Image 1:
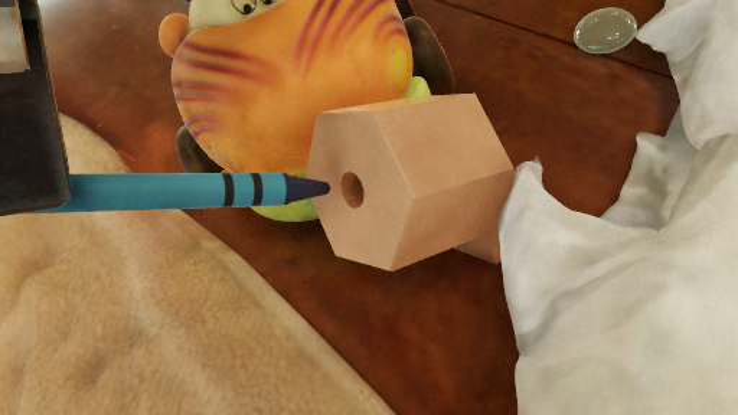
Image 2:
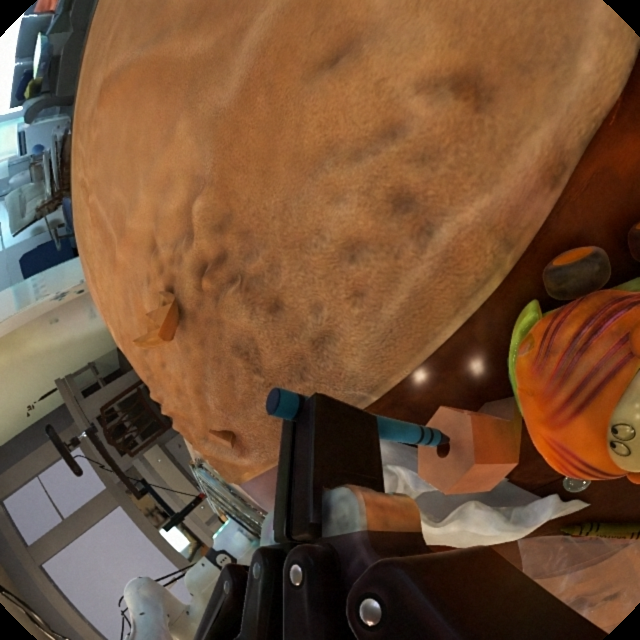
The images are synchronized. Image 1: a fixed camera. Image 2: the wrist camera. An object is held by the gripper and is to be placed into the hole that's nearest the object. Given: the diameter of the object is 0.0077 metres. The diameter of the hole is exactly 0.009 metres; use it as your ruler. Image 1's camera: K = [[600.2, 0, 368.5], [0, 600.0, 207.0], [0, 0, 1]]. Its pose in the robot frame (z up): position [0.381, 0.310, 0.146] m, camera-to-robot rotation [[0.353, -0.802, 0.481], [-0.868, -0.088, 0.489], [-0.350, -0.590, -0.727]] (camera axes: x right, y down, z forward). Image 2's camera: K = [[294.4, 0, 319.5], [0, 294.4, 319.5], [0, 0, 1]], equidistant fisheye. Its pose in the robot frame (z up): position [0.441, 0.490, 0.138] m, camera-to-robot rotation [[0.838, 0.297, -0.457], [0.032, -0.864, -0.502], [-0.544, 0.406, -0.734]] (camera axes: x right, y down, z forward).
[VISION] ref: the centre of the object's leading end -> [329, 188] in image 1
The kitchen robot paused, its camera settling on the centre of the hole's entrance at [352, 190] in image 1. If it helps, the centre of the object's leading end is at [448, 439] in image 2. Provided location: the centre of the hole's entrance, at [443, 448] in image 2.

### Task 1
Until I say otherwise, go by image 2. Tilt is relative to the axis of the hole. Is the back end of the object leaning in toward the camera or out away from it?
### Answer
toward
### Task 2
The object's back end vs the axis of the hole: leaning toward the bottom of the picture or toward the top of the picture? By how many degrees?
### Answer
1° up
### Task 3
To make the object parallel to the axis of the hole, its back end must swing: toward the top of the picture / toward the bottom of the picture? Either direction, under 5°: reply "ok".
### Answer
ok
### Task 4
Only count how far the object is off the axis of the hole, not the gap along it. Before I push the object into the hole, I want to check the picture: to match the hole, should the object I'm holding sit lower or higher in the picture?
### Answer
lower
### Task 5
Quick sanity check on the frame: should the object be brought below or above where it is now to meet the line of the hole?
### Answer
Below
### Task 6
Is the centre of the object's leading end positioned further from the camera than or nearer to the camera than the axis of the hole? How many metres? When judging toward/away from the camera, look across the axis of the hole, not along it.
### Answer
0.0046 m nearer
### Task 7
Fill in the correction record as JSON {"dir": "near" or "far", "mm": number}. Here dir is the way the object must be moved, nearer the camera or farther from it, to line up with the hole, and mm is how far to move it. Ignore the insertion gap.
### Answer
{"dir": "far", "mm": 4.6}
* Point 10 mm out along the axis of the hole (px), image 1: [317, 199]
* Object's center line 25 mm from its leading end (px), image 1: [227, 190]
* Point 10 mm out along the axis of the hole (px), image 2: [426, 447]
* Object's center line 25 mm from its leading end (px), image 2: [415, 434]
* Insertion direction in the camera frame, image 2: [0.92, 0.29, 0.25]
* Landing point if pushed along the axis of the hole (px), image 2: [451, 440]
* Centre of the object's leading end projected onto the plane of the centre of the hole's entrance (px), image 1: [336, 186]
